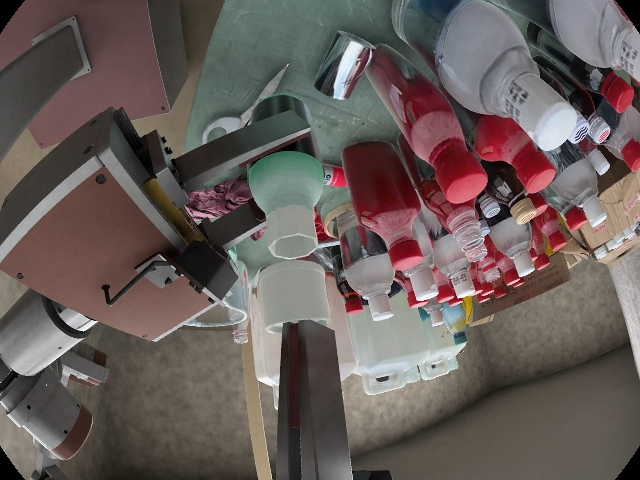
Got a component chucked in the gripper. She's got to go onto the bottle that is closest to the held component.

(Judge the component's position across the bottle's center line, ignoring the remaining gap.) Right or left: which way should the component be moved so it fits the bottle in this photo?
right
